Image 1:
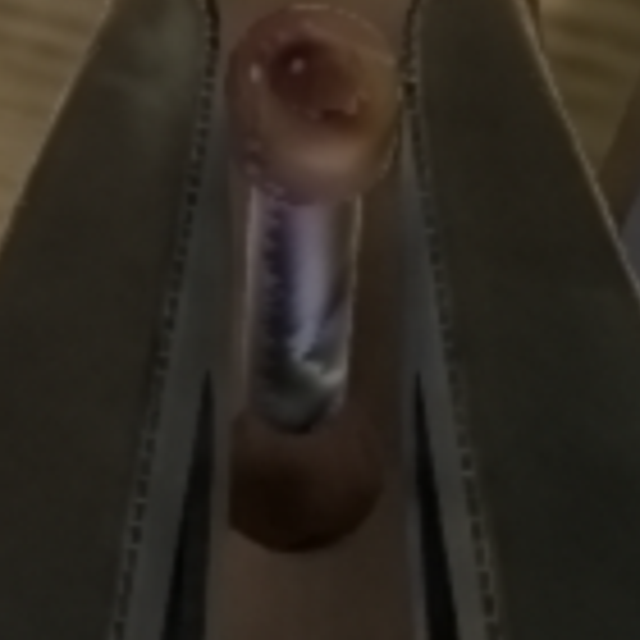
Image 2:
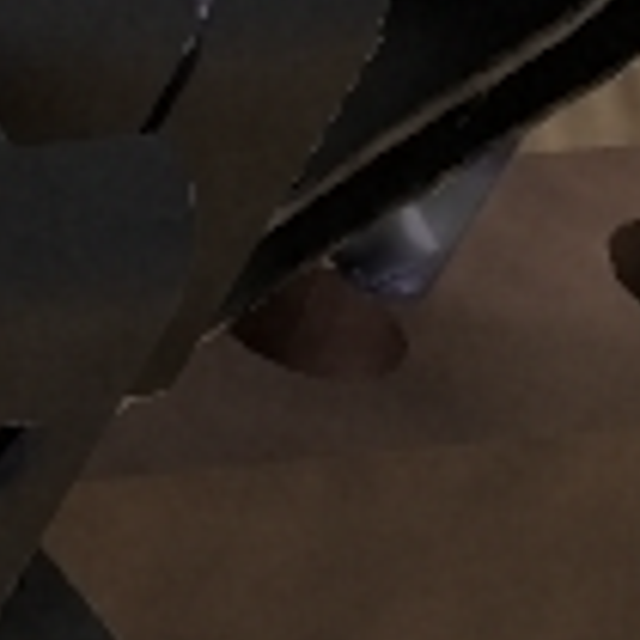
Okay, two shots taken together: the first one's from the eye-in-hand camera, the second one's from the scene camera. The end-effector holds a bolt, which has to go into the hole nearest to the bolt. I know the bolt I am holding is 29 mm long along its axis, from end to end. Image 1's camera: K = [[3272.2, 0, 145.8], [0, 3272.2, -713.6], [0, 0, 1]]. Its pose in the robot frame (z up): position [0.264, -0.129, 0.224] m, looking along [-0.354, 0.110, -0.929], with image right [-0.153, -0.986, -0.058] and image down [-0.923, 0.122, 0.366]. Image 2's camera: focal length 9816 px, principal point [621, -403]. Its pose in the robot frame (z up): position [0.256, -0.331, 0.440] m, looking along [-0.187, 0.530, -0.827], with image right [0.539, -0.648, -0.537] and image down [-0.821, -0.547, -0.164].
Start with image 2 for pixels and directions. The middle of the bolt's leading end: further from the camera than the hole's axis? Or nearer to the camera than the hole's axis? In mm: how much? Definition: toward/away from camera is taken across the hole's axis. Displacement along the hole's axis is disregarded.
Further, 2.4 mm
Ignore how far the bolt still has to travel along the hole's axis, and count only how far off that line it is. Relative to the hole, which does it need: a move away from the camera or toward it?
toward
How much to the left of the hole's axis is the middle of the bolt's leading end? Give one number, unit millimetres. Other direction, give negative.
-2.0
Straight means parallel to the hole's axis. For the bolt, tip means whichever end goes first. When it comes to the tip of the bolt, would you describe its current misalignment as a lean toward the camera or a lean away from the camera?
Away
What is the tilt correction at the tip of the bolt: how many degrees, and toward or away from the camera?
6° toward the camera
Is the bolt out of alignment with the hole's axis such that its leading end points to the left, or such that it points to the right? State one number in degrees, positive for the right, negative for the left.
-7
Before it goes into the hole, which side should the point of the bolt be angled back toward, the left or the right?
It should be angled back toward the right.
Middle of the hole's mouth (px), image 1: [296, 469]
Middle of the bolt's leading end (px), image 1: [293, 394]
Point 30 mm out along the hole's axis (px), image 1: [212, 136]
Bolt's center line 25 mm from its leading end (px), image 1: [307, 116]
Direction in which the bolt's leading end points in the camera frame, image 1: [0.00, 0.76, 0.64]
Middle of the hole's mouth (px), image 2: [304, 315]
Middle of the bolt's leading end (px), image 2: [374, 266]
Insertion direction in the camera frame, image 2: [-0.34, 0.83, 0.44]
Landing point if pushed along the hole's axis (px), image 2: [357, 307]
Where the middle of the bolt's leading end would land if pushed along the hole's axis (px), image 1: [299, 416]
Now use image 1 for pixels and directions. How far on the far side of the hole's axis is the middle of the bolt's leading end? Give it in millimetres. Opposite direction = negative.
3.0
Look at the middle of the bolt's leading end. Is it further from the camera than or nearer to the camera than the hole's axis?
Further
